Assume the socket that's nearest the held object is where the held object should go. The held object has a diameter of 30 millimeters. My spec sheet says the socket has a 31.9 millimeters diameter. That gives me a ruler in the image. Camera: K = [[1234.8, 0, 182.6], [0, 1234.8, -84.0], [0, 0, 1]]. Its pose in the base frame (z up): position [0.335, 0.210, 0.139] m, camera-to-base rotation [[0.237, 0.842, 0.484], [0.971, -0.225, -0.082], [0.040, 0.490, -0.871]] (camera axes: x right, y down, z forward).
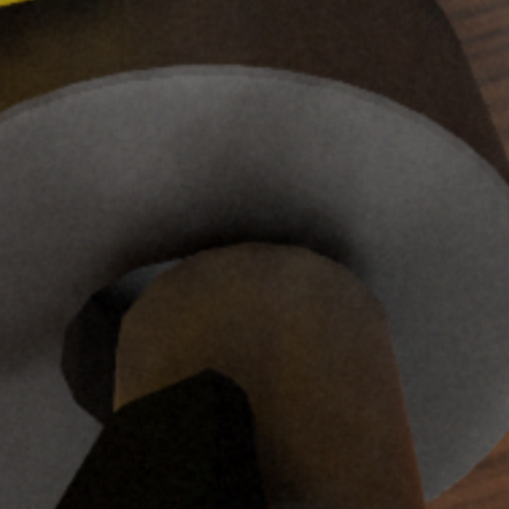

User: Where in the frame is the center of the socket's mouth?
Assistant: (197, 358)
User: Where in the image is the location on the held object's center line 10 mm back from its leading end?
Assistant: (259, 406)
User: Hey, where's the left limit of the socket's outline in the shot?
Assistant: (60, 369)
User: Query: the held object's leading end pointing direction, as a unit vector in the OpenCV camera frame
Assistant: [-0.02, -0.52, 0.85]
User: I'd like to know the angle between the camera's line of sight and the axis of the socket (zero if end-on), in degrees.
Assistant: 49°
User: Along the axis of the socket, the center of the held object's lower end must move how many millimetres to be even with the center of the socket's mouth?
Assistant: 3.5 mm
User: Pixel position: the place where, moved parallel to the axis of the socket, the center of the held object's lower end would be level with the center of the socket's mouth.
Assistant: (250, 305)
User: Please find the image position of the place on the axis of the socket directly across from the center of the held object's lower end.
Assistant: (199, 382)
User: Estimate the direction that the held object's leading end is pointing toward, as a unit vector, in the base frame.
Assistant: [-0.03, 0.03, -1.00]
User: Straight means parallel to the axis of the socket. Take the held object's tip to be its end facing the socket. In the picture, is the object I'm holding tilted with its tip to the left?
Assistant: No
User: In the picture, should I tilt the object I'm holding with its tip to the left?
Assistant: Yes
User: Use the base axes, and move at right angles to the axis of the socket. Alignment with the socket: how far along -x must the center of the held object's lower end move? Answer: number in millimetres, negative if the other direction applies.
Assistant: -6.7
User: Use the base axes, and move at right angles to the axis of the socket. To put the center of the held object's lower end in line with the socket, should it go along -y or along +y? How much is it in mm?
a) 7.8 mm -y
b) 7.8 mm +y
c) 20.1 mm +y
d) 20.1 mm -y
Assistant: a
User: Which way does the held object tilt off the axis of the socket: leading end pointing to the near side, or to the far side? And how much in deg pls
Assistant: near side, 2°
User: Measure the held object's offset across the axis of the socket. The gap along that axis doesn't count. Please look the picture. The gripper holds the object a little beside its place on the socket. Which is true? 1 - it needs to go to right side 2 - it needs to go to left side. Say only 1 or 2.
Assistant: 2
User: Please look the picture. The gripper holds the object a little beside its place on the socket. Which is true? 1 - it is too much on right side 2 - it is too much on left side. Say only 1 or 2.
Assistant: 1
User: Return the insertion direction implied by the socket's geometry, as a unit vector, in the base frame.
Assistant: [0.00, 0.00, -1.00]
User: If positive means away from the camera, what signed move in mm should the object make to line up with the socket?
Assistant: +7.9 mm
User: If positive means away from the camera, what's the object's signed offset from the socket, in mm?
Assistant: -7.9 mm
